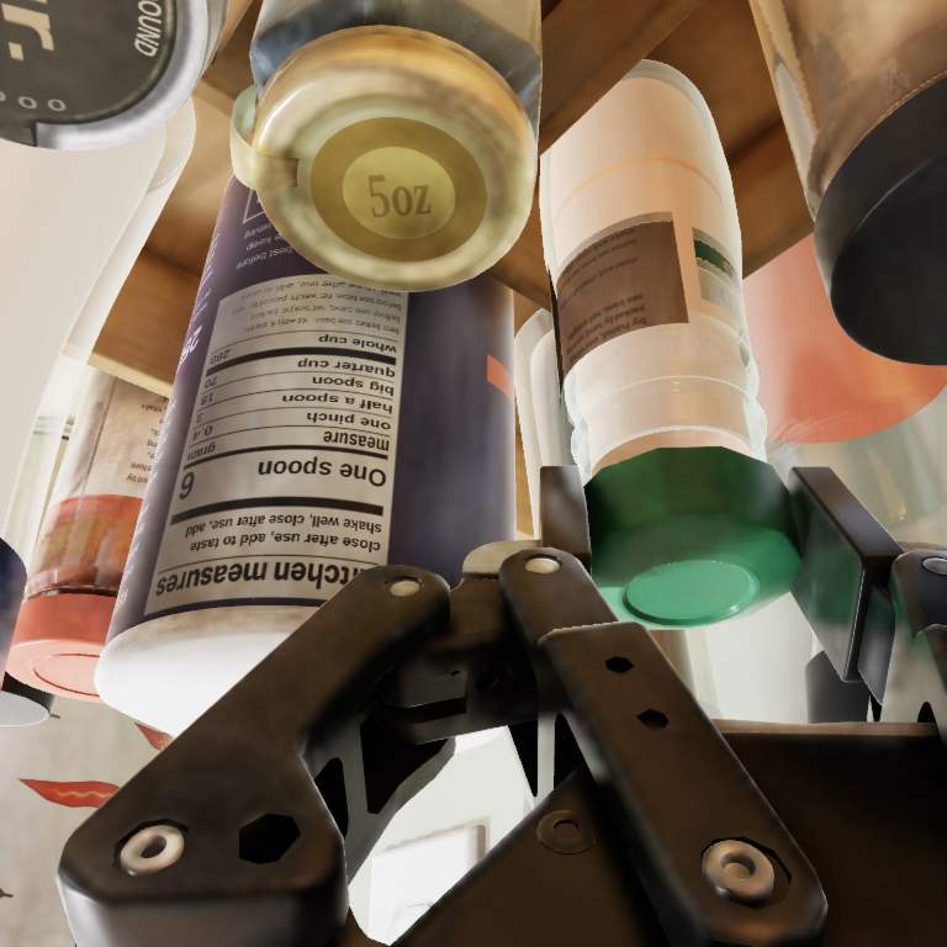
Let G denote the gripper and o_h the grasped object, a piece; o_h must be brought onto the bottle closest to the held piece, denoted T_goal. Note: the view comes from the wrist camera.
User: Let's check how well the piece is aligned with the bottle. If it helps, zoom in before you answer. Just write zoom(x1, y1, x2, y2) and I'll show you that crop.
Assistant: zoom(530, 320, 840, 630)
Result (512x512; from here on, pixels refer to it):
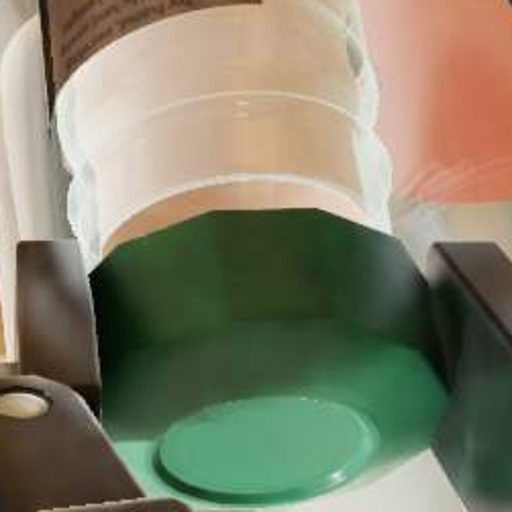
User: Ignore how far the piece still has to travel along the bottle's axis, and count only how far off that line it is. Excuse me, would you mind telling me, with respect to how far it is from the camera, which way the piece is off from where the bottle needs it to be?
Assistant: Too far from the camera
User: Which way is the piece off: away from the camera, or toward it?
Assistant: away
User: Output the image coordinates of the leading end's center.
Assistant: (241, 319)
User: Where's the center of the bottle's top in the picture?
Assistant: (234, 260)
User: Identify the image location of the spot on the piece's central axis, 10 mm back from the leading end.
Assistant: (252, 394)
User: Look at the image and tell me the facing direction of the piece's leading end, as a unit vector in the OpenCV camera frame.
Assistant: [0.02, -0.79, 0.61]
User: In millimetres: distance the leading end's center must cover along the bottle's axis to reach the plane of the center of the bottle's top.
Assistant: 6.7 mm
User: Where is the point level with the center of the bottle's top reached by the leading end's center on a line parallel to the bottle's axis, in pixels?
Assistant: (234, 269)
